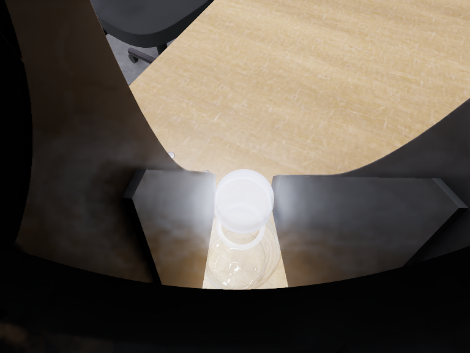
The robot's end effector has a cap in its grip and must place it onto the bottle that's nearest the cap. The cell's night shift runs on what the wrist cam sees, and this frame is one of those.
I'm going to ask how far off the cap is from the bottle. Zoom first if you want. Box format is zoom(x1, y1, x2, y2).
zoom(180, 170, 300, 290)
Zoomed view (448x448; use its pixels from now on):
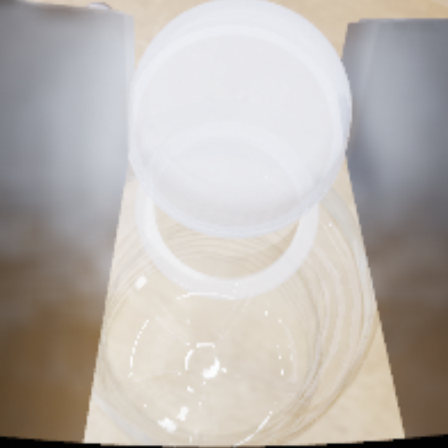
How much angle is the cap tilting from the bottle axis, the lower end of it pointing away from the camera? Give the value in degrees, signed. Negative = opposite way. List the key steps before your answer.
Lower end at (234, 127)
10 mm back along its center line: (240, 106)
If it were straight, that would be at (239, 95)
The difference has a component of 9.8 px towards the camera
At about 7.78 px/mm, that's 9.8 / 7.78 = 1.3 mm
Its rear end leans asin(1.3 / 10) = 7° that way, so its lower end points away from the camera
=> 7
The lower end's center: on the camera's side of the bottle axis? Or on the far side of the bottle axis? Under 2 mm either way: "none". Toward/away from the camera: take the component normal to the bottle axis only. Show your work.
Lower end at (234, 127), bottle at (227, 204)
Gap along the axis ≈ 34.0 mm
Pushed straight on, it lands at (224, 207)
Its miss has a component of 3.2 px towards the camera
Scale that way ≈ 6.09 px/mm
Offset = 3.2 / 6.09 = 0.5 mm
=> none
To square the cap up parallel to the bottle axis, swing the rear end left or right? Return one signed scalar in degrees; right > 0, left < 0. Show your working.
Lower end at (234, 127)
10 mm back along its center line: (240, 106)
If it were straight, that would be at (239, 95)
The difference has a component of 2.8 px right
At about 8.48 px/mm, that's 2.8 / 8.48 = 0.3 mm
Its rear end leans asin(0.3 / 10) = 2° that way, so its lower end points left
=> -2
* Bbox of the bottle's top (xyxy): [134, 119, 319, 298]
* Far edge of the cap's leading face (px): (249, 25)
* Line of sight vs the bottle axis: 18°
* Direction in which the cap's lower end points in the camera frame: [-0.04, 0.35, 0.94]
